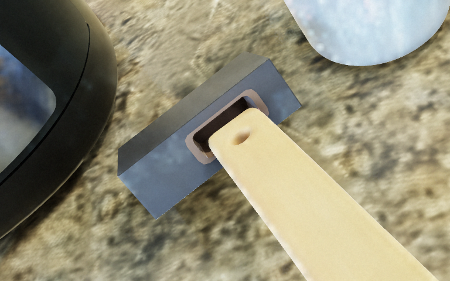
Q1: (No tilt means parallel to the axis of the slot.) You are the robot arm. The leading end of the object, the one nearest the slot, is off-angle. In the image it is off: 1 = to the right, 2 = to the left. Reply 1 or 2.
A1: 2
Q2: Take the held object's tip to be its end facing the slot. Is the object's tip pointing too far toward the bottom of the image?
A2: No
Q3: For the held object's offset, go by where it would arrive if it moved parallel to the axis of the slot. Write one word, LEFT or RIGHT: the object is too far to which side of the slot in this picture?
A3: RIGHT
